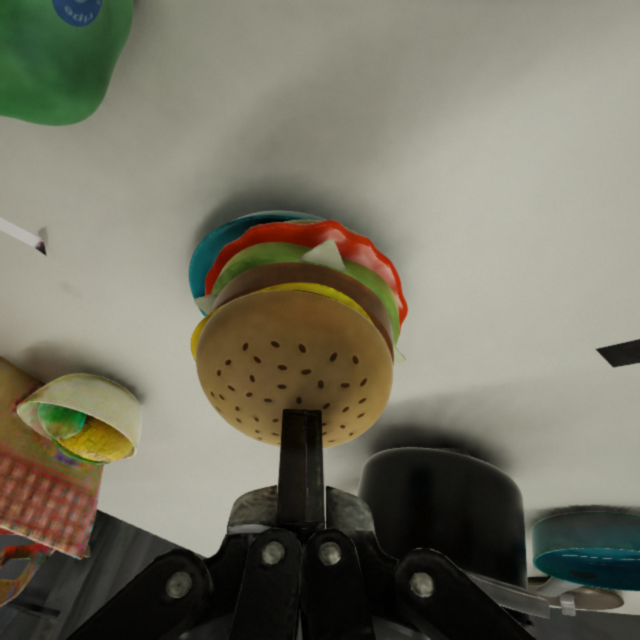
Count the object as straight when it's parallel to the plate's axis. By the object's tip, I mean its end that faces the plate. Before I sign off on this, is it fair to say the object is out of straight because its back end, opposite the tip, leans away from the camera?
No
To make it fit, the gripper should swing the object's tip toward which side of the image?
Right
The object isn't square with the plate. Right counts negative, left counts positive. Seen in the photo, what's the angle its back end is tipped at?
-3°
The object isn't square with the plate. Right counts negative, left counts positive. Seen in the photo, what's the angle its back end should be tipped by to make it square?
3°
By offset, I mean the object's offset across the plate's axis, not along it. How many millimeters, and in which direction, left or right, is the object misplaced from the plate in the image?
6.4 mm, right
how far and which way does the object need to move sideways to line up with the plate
6.4 mm left
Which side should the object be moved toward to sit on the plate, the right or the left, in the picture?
left
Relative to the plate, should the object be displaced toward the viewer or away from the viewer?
Away from the viewer
